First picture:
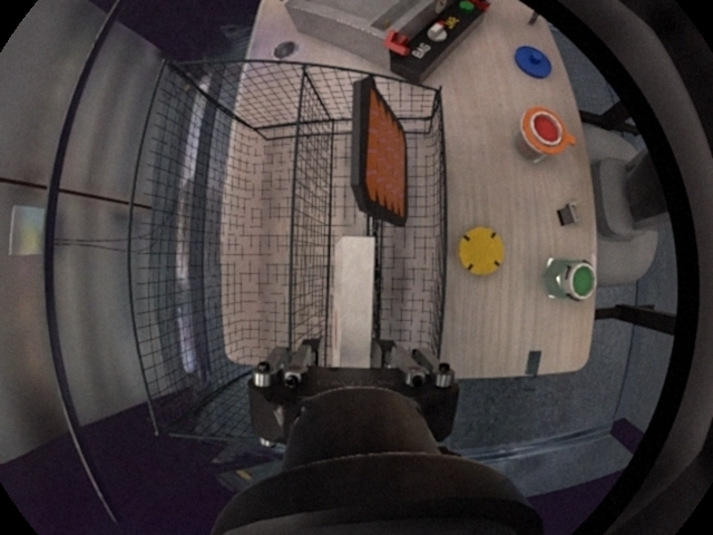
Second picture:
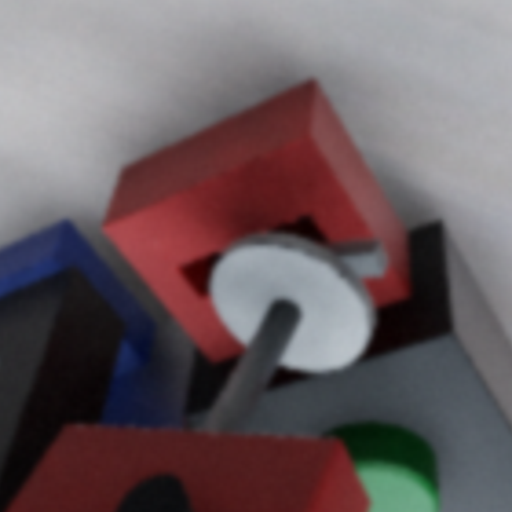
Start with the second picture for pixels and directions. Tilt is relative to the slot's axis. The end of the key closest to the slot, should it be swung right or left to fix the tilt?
It should be swung left.
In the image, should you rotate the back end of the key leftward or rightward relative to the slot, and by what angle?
Rightward, 17°
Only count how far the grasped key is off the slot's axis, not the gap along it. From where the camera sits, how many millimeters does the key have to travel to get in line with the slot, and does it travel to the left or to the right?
11.1 mm, to the left
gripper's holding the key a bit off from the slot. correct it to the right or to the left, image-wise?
to the left
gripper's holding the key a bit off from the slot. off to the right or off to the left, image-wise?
to the right
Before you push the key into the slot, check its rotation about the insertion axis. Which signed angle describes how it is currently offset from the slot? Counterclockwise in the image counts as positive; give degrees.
-7°
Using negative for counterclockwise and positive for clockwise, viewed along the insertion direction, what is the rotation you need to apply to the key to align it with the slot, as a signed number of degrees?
-7°
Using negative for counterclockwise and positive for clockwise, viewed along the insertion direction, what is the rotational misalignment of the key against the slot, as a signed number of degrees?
+7°
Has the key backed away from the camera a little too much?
No
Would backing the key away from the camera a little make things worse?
No
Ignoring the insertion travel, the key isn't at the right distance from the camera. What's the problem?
It's too close to the camera.
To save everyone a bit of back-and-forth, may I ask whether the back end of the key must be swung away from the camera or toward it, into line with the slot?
Toward
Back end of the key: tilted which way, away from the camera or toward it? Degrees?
Away from the camera, 3°
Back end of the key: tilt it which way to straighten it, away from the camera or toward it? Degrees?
Toward the camera, 3°
